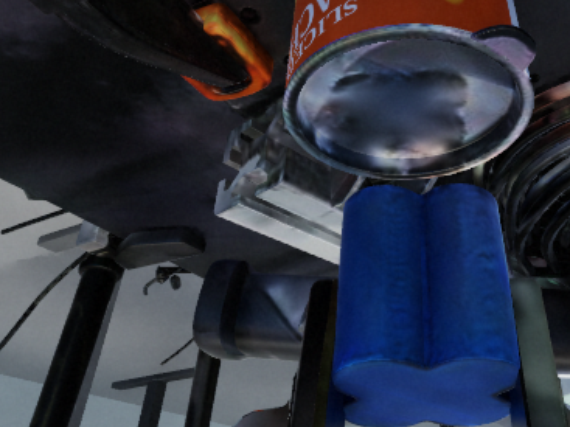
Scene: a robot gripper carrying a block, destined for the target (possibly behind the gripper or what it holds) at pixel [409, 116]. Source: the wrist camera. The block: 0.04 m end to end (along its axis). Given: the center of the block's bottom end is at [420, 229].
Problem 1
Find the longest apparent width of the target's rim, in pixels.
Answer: 223
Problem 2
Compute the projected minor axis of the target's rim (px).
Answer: 135
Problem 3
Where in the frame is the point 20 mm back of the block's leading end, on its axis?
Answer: [423, 304]
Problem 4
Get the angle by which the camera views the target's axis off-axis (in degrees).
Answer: 53
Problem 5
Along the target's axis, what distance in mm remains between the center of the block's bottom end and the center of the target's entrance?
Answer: 26 mm
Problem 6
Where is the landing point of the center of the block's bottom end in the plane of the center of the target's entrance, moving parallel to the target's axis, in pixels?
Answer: [416, 143]
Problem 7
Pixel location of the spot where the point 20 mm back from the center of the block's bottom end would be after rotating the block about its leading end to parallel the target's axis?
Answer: [423, 309]
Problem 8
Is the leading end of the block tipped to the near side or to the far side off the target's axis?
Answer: Far side
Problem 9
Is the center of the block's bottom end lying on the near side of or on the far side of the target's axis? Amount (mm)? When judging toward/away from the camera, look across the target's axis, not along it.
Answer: 13 mm to the far side
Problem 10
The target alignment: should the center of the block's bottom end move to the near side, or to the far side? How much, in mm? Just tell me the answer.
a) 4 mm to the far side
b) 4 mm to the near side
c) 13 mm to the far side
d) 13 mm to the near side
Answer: d
